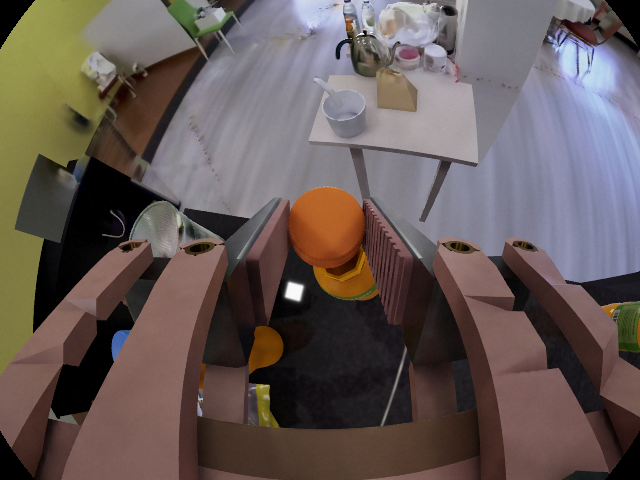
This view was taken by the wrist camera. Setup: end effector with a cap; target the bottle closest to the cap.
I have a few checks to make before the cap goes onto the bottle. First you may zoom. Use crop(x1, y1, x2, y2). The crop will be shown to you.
crop(280, 190, 400, 310)
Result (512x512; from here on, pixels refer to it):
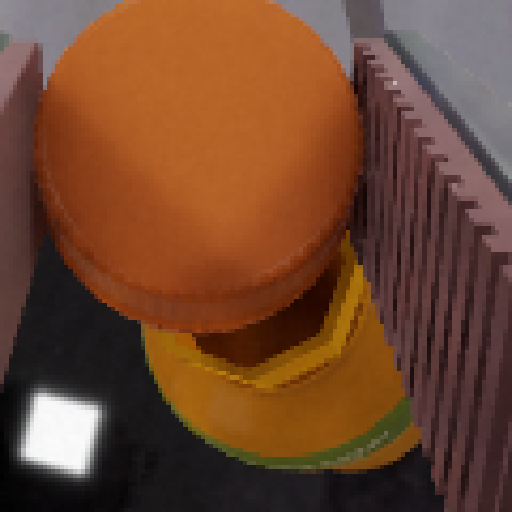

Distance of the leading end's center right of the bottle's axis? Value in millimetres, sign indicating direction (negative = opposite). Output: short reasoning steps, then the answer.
Leading end at (197, 180), bottle at (244, 268)
Gap along the axis ≈ 17.7 mm
Pushed straight on, it lands at (230, 218)
Its miss has a component of 13.3 px left
Scale that way ≈ 8.3 px/mm
Offset = 13.3 / 8.3 = 1.6 mm
So: -1.6

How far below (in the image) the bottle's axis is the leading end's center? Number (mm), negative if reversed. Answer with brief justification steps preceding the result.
Leading end at (197, 180), bottle at (244, 268)
Gap along the axis ≈ 17.7 mm
Pushed straight on, it lands at (230, 218)
Its miss has a component of 50.6 px up in the image
Scale that way ≈ 8.25 px/mm
Offset = 50.6 / 8.25 = 6.1 mm
So: -6.1

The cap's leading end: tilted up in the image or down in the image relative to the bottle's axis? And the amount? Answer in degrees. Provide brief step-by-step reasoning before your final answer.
Leading end at (197, 180)
10 mm back along its center line: (198, 154)
If it were straight, that would be at (174, 153)
The difference has a component of 1.8 px down in the image
At about 10.05 px/mm, that's 1.8 / 10.05 = 0.2 mm
Its top leans asin(0.2 / 10) = 1° that way, so its leading end points up in the image
So: 1° up

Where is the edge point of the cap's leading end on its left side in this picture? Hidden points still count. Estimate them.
(44, 181)

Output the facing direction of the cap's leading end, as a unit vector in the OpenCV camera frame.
[0.02, 0.22, 0.98]
